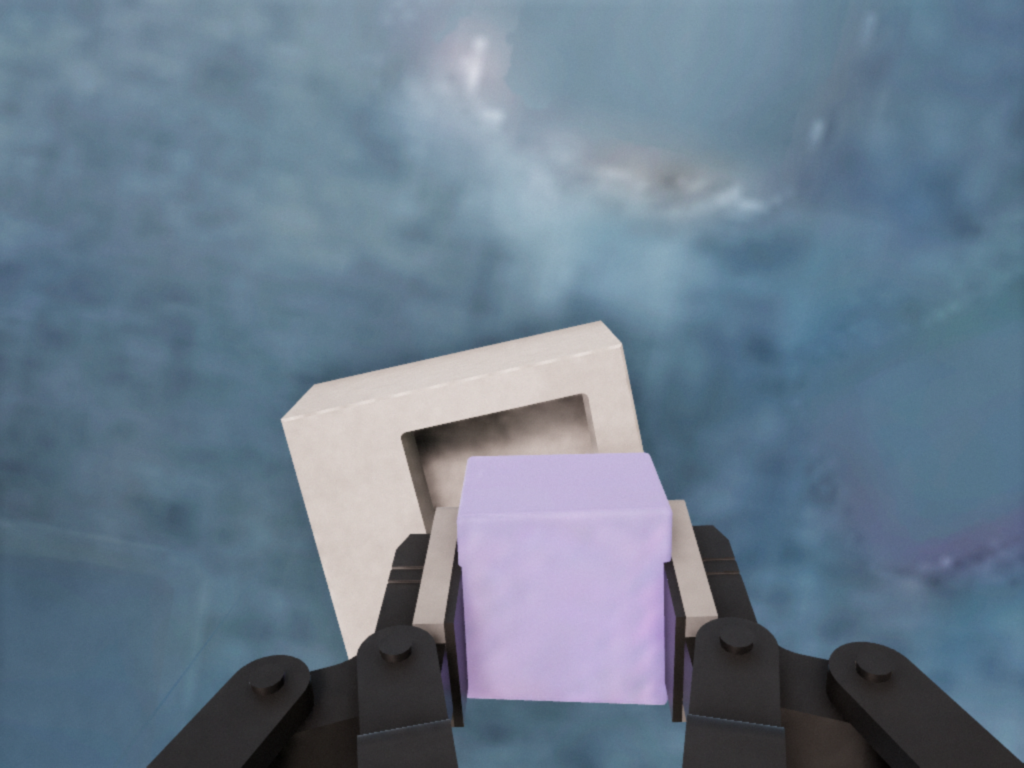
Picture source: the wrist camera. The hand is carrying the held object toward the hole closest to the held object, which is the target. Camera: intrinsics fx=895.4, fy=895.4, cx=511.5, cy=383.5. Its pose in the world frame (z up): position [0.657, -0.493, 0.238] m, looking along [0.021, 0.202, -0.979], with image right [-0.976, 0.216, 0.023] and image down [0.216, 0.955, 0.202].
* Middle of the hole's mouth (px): (513, 499)
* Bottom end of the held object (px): (560, 535)
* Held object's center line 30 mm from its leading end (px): (562, 596)
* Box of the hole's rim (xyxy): [399, 392, 622, 600]
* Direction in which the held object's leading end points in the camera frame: [0.04, -0.20, 0.98]
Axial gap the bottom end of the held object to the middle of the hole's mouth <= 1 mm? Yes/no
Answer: No
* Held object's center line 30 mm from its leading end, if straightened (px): (573, 596)
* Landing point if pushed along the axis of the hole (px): (554, 507)
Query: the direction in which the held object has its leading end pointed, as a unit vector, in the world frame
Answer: [-0.06, 0.01, -1.00]
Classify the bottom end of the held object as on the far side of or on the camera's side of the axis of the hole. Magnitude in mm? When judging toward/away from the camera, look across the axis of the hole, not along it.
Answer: Far side, 3 mm
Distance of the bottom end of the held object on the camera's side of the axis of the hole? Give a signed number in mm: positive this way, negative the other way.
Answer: -3
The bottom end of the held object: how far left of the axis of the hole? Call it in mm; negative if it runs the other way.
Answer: -9
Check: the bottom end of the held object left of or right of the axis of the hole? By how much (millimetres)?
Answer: Right, 9 mm
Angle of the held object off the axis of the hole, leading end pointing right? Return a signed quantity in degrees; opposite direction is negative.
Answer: 4
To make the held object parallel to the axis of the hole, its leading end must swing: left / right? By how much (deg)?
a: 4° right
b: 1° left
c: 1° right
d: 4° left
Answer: d
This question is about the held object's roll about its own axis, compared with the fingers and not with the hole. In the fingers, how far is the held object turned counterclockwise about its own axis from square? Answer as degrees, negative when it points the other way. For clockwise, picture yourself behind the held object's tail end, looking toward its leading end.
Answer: 0
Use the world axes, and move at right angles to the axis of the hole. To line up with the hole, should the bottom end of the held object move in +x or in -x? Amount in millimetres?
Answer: +x, 9 mm
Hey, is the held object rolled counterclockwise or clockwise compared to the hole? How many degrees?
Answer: Clockwise, 10°
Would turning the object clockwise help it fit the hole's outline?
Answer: No.
